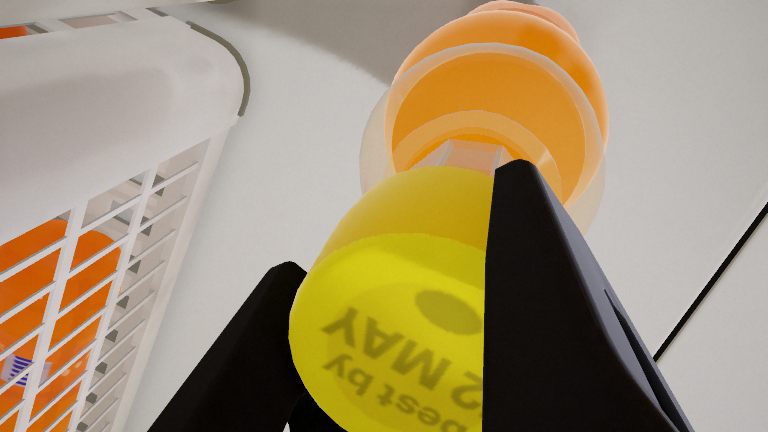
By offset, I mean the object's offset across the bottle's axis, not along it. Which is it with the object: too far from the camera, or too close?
Too close to the camera, 2.9 mm.

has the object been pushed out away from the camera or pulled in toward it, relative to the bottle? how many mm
pulled in toward the camera, 2.9 mm

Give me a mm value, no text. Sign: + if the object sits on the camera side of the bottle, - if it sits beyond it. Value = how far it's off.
2.9

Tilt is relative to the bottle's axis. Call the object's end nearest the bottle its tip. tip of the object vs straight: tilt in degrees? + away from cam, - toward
-5°
